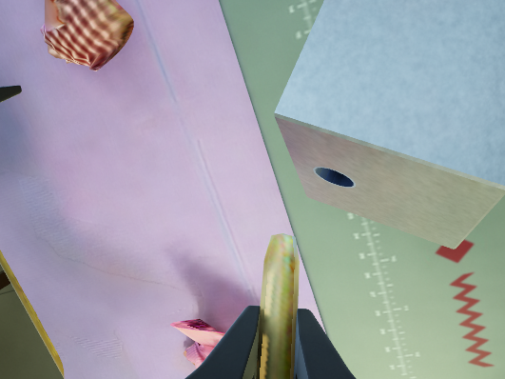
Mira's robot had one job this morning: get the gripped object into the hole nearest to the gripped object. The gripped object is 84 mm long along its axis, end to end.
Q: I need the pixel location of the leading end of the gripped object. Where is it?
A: [283, 233]
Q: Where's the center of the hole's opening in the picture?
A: [334, 177]
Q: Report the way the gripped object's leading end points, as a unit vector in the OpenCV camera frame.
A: [0.06, -0.99, 0.16]
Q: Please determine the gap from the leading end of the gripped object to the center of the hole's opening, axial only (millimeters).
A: 17.9 mm
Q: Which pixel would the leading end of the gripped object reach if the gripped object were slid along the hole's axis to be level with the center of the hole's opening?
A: [311, 167]
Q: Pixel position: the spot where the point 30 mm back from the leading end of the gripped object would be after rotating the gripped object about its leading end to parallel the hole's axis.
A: [233, 350]
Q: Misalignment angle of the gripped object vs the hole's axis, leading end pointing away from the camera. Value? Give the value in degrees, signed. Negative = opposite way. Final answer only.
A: 0
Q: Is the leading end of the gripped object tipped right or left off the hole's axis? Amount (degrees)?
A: Left, 19 degrees
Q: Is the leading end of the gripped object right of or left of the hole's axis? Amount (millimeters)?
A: Left, 6.3 mm
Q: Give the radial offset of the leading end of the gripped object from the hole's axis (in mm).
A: 6.3 mm
